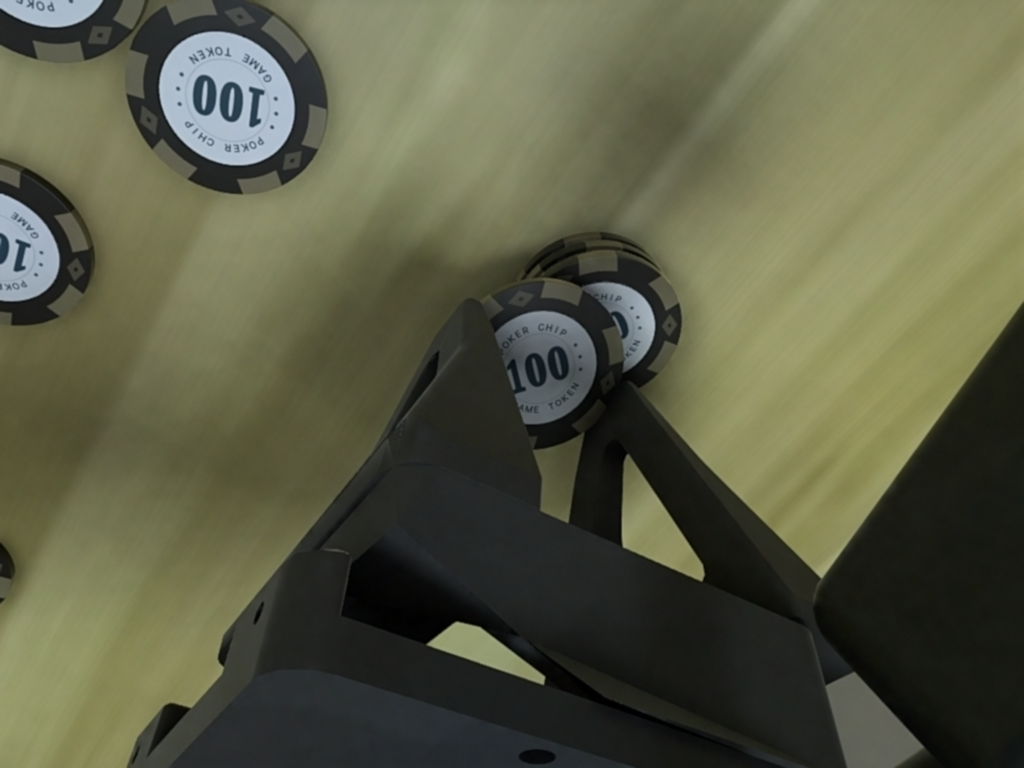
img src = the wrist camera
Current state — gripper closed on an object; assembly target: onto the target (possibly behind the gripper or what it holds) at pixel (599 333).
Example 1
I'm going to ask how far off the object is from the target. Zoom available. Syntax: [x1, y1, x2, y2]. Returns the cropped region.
[290, 10, 870, 590]
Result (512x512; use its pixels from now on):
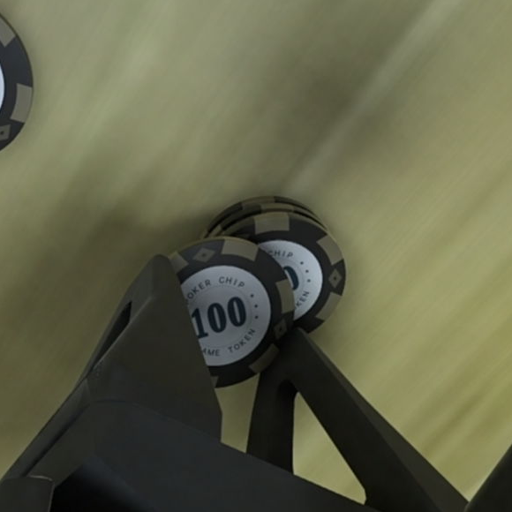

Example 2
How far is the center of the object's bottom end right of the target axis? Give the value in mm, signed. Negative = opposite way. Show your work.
Leading end at (216, 312), target at (273, 285)
Gap along the axis ≈ 11.6 mm
Pushed straight on, it lands at (211, 289)
Its miss has a component of 60.6 px left
Scale that way ≈ 3.7 px/mm
Offset = 60.6 / 3.7 = 16.4 mm
Answer: -16.4

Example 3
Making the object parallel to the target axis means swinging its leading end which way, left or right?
Right

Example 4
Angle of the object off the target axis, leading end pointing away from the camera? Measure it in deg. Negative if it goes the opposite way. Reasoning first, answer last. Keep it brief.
Leading end at (216, 312)
10 mm back along its center line: (226, 326)
If it were straight, that would be at (221, 334)
The difference has a component of 5.3 px toward the camera
At about 3.38 px/mm, that's 5.3 / 3.38 = 1.6 mm
Its rear end leans asin(1.6 / 10) = 9° that way, so its leading end points away from the camera
Answer: 9
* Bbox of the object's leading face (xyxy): [139, 236, 290, 383]
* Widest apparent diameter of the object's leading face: 157 px
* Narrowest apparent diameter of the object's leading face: 141 px
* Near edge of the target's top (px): (256, 220)
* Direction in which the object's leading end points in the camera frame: [-0.22, -0.36, 0.91]
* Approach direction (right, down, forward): [-0.09, -0.55, 0.83]
